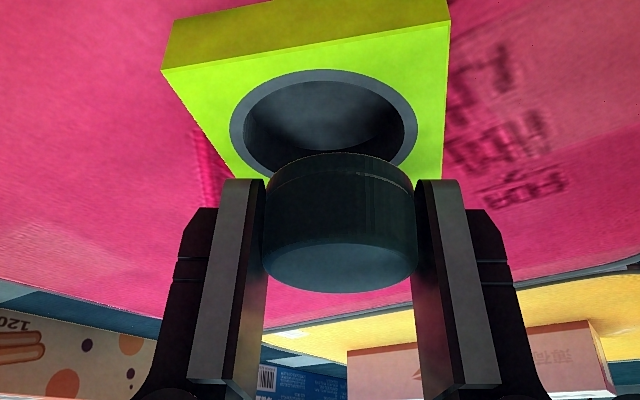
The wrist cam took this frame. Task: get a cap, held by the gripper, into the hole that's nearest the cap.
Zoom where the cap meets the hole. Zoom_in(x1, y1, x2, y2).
zoom_in(200, 0, 540, 340)
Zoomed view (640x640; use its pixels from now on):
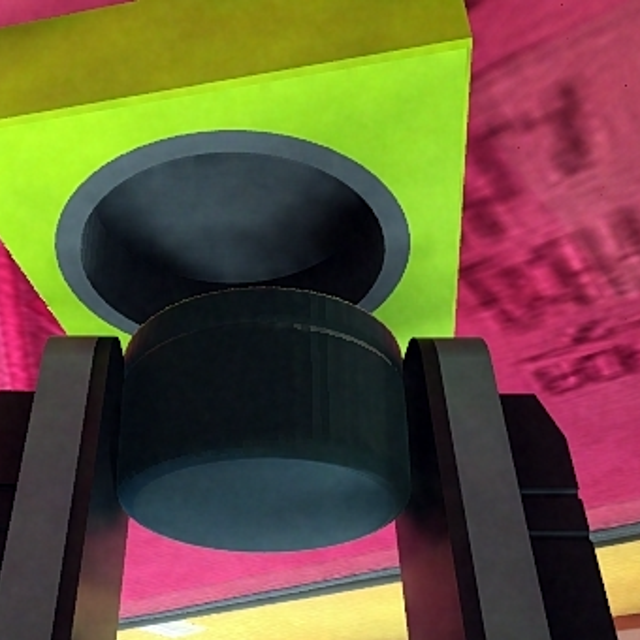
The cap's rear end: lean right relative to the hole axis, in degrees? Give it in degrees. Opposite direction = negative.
-1
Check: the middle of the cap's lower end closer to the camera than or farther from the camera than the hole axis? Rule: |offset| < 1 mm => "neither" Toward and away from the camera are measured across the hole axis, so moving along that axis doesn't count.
Farther
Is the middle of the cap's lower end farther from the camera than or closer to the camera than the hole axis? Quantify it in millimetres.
Farther, 4.4 mm
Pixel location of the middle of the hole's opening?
[232, 264]
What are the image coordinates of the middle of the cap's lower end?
[261, 366]
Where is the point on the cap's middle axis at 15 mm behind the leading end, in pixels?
[262, 488]
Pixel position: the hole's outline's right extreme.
[383, 262]
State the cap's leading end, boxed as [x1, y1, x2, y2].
[124, 283, 400, 428]
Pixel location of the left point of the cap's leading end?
[124, 366]
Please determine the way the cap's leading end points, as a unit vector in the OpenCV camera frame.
[0.02, -0.86, 0.50]
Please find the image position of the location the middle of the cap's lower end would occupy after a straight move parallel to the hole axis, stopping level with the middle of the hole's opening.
[260, 286]
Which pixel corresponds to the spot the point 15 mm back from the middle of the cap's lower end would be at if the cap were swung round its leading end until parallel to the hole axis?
[264, 488]
